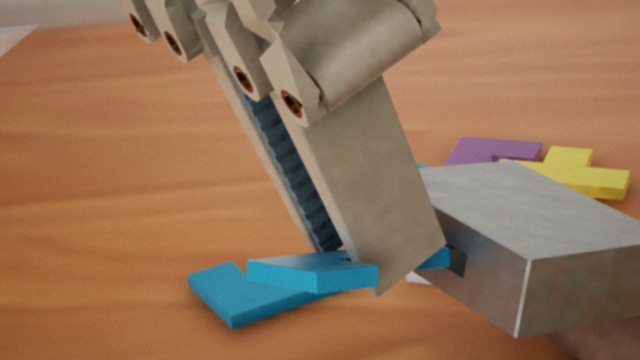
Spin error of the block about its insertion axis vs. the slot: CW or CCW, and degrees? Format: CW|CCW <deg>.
CCW 17
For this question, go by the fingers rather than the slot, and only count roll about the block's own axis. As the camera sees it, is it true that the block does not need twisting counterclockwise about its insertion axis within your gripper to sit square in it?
Yes
